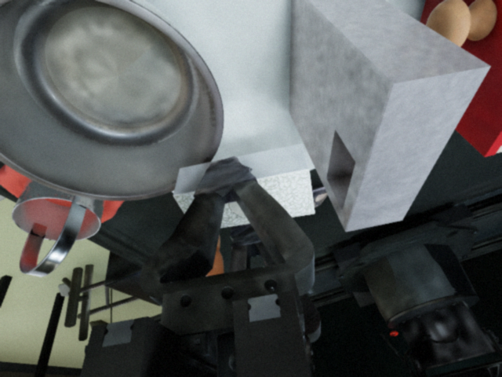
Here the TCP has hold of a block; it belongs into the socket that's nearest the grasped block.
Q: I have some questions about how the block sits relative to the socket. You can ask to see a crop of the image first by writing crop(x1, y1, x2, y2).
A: crop(140, 50, 390, 300)
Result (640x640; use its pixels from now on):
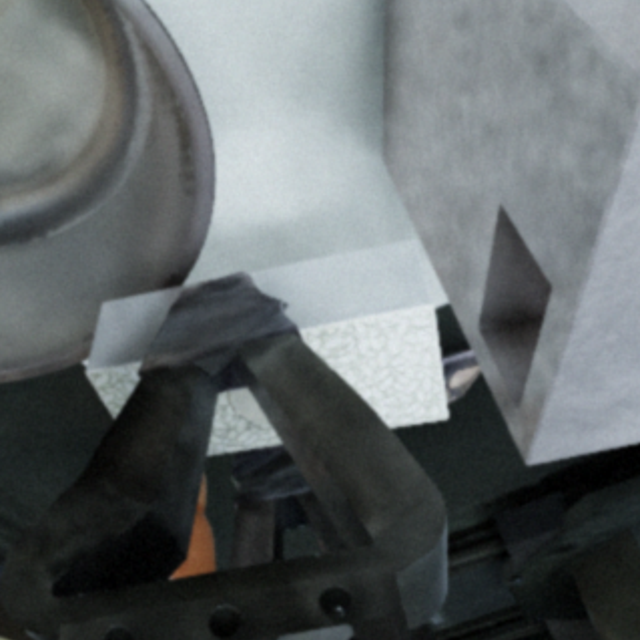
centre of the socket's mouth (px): (509, 310)
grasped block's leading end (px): (432, 330)
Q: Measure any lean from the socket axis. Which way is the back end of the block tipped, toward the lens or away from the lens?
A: Away from the lens
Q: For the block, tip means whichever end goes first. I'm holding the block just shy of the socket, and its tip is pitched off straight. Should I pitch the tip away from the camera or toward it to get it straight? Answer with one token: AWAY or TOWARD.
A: AWAY
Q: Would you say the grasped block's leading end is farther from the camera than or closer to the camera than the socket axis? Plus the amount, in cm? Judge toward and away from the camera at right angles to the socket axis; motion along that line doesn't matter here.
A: farther, 1.55 cm
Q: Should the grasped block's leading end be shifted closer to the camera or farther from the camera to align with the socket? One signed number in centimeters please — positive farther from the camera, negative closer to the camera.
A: -1.55
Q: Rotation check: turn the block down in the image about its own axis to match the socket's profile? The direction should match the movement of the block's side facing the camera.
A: yes
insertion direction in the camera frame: [0.98, -0.19, 0.05]
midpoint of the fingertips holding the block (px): (254, 341)
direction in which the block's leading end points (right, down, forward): [0.97, -0.19, -0.14]
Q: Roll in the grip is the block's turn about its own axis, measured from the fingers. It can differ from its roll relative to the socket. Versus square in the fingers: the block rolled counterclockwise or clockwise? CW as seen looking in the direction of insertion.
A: counterclockwise
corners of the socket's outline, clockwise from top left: (499, 202), (552, 287), (518, 411), (477, 328)
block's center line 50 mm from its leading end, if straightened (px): (204, 374)
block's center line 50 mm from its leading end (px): (210, 373)
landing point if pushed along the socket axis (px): (484, 319)
